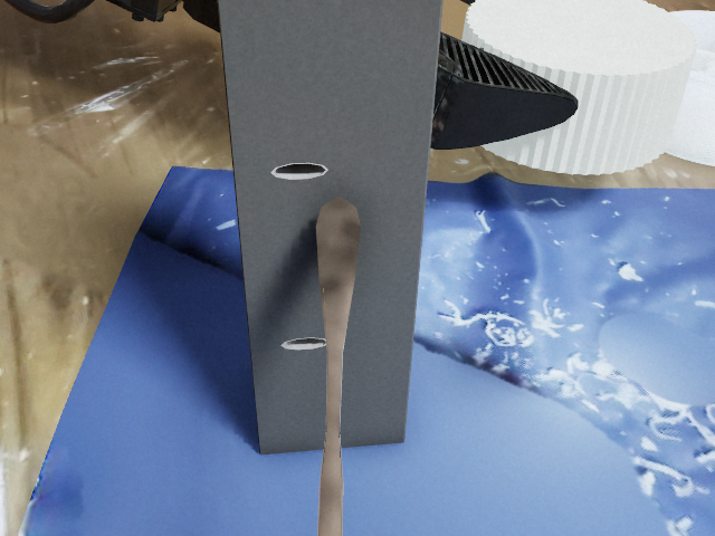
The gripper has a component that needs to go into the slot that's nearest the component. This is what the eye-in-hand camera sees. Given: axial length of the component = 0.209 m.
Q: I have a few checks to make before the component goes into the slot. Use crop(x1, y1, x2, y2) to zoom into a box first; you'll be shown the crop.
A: crop(250, 120, 440, 310)
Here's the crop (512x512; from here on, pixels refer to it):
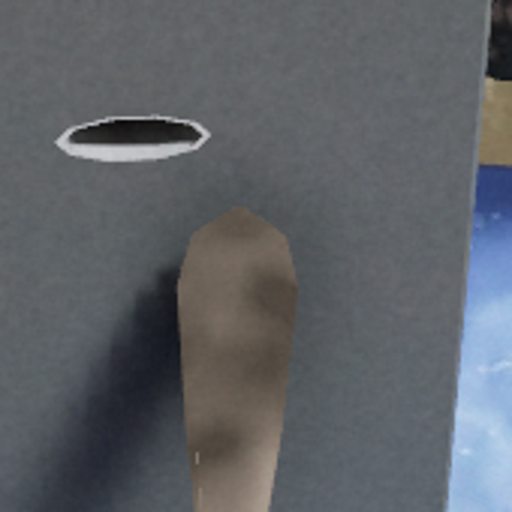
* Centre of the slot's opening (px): [133, 138]
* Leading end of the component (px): [239, 209]
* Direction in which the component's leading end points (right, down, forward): [0.00, -0.74, 0.68]
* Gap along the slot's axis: 2.9 mm
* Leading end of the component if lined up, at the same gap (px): [135, 158]
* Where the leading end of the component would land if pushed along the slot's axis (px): [236, 190]
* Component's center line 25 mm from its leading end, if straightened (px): [274, 403]
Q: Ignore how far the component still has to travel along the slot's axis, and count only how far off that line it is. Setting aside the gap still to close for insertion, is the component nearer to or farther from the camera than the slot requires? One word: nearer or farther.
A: farther
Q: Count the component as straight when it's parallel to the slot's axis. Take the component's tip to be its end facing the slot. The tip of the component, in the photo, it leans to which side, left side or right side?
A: right
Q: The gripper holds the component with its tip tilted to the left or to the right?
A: The tip is tilted to the right.
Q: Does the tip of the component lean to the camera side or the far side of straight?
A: It leans to the camera side, by 7°.
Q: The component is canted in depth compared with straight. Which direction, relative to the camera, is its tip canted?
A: Toward the camera
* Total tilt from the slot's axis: 10 degrees
